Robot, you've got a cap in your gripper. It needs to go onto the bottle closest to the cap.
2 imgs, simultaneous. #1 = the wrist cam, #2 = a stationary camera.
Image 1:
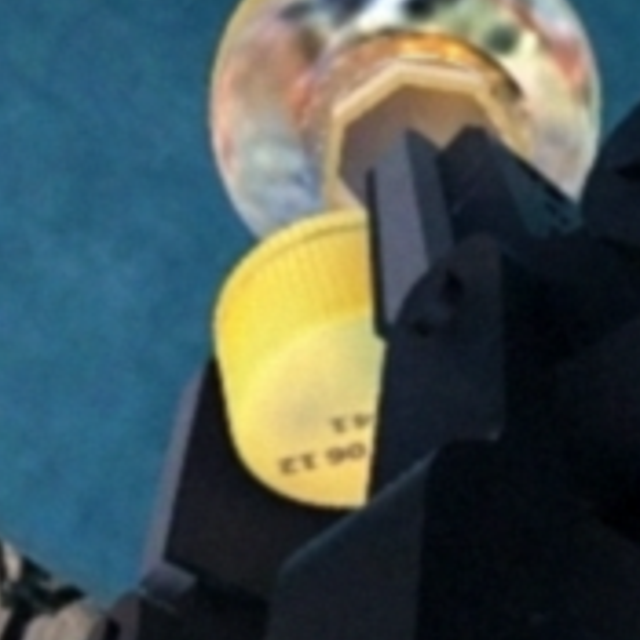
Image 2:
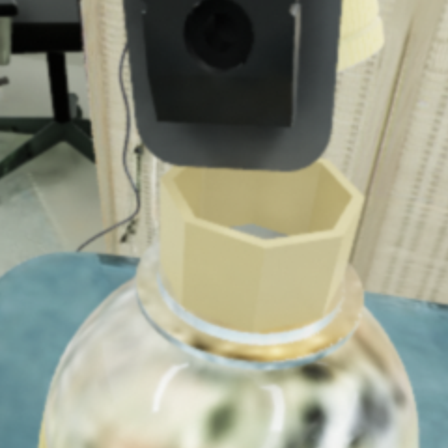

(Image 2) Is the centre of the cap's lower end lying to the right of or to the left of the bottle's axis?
left
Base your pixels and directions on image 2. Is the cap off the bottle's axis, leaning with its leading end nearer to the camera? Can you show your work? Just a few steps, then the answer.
If it were straight, the cap would be seen about 70° from end-on
It's seen about 80° from end-on
Its back end leans 80 - 70 = 10° further from the camera, so its leading end points nearer to the camera
Final answer: yes
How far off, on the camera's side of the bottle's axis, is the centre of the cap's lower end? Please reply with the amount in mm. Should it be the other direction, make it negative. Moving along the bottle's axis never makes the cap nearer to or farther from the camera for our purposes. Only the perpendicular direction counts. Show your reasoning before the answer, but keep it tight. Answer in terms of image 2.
Image 2: leading end at (269, 70), bottle at (263, 187)
Image 1: leading end at (346, 318), bottle at (425, 174)
Let g be the gap along the axis, d the offset away from image 2's camera, and s the offset to the right in image 2
s ≈ -1.2 mm
In image 2 it looks 15.5 mm out along the axis: 0.87 g + 0.49 d = 15.5
In image 1 it looks -13.4 mm across the axis (right is positive): -0.78 d - 0.62 s = -13.4
Solving: g = 7.6 mm, d = 18.1 mm
Final answer: -18.1
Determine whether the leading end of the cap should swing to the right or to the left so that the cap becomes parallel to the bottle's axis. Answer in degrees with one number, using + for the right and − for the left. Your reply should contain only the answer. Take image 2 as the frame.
-21
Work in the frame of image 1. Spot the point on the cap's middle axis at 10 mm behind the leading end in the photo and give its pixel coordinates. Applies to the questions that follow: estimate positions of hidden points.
(364, 377)
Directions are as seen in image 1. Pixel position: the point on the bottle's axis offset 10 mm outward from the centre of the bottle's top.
(431, 193)
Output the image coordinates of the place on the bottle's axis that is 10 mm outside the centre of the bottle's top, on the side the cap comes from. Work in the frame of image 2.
(274, 108)
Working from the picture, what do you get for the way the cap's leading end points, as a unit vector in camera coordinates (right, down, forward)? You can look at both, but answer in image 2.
[0.24, 0.81, 0.54]
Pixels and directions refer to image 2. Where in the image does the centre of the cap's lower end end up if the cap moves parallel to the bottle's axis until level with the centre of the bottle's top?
(263, 124)
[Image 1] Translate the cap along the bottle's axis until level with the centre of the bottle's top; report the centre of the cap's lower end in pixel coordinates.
(347, 296)
